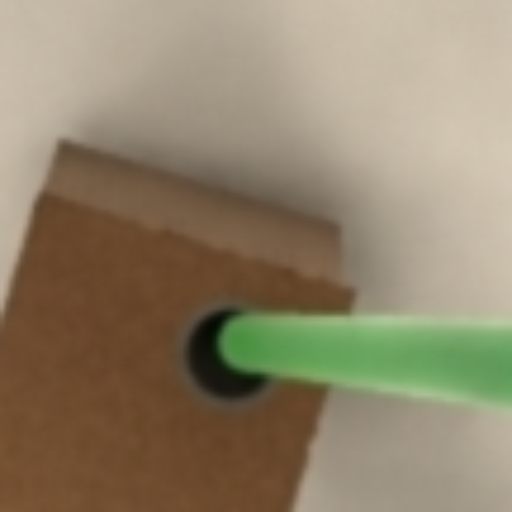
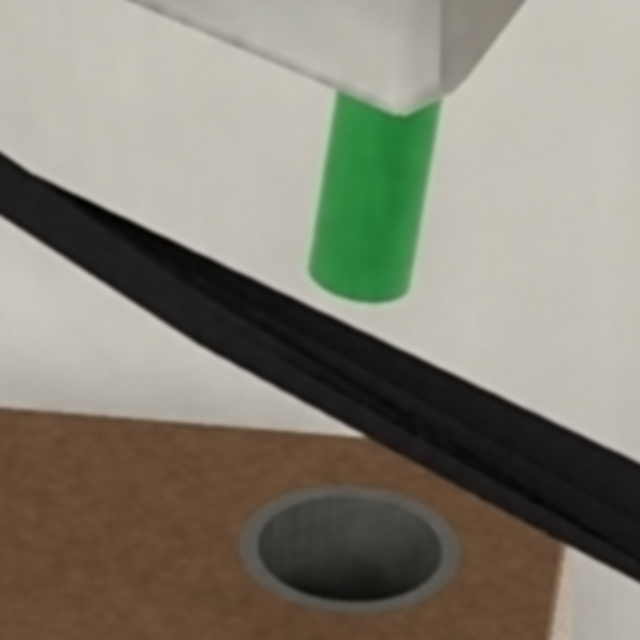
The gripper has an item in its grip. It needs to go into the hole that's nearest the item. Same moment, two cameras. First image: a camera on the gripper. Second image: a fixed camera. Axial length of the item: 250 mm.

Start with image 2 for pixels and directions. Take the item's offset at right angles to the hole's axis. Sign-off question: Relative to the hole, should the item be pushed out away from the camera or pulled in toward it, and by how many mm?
In toward the camera, 2.3 mm
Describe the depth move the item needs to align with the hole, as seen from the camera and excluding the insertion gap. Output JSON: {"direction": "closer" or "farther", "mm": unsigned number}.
{"direction": "closer", "mm": 2.3}
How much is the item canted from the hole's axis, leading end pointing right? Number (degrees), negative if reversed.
-7.7
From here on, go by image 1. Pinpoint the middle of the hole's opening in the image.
[231, 355]
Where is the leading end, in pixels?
[246, 342]
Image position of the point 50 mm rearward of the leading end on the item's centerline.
[334, 351]
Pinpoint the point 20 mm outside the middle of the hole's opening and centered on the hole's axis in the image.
[241, 357]
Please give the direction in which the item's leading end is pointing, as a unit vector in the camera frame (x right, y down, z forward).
[-0.29, -0.02, 0.96]
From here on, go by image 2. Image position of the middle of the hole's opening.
[349, 548]
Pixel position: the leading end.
[359, 273]
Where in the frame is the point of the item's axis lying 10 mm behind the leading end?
[381, 155]
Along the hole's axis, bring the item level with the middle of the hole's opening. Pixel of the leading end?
[351, 531]
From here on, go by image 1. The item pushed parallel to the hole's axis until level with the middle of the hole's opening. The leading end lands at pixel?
[235, 340]
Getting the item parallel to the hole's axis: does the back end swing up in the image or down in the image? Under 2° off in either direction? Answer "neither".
neither
